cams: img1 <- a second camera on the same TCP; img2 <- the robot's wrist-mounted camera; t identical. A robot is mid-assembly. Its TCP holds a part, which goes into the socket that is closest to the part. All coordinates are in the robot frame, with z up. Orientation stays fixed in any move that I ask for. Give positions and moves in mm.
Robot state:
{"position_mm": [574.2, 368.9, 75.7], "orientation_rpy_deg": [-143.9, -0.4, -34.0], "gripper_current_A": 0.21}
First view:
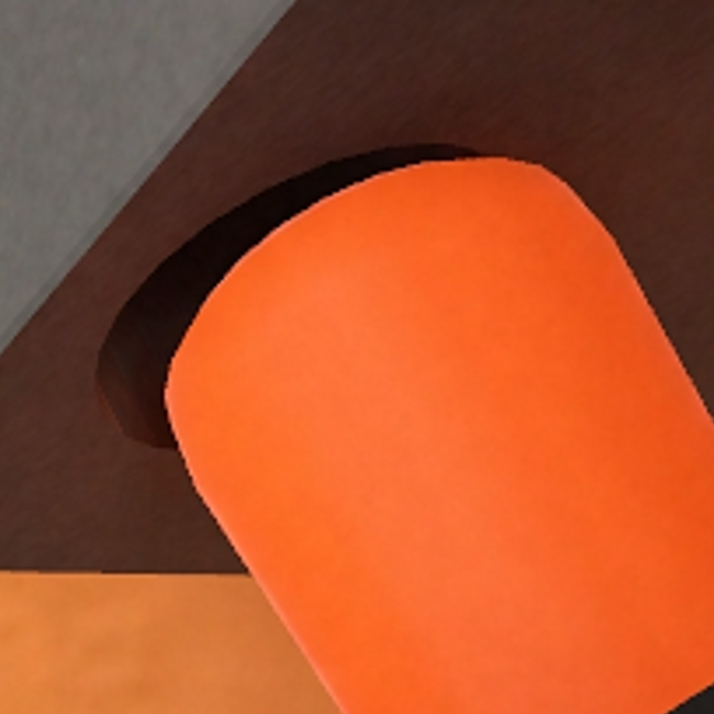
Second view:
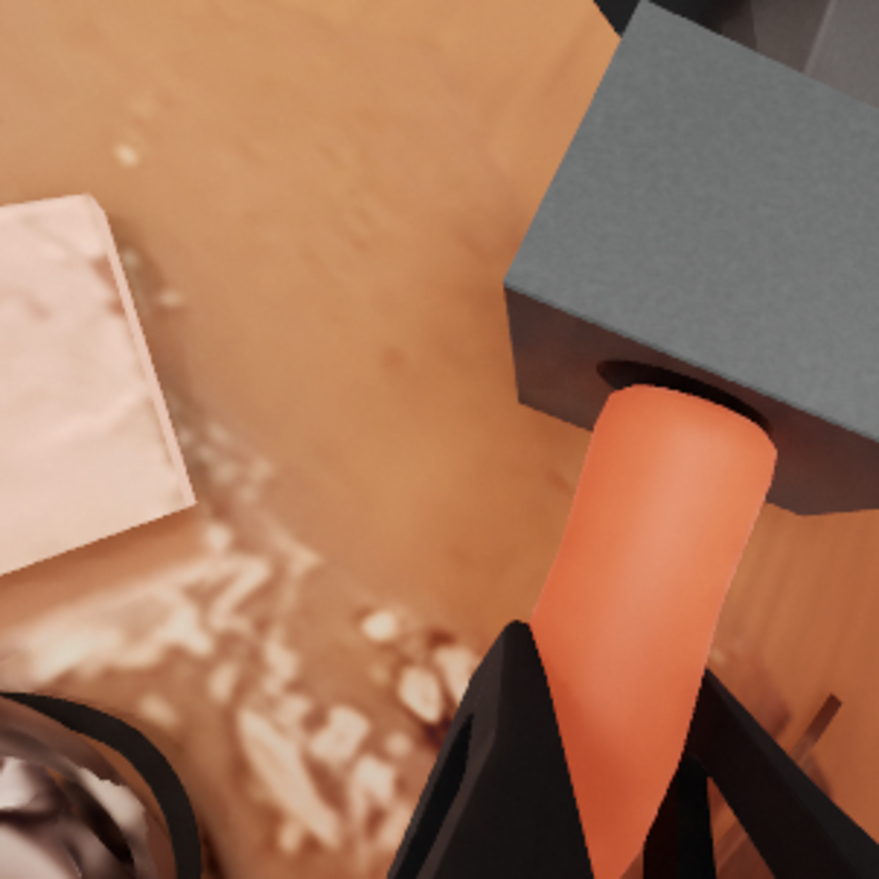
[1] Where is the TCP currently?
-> [574.2, 368.9, 75.7]
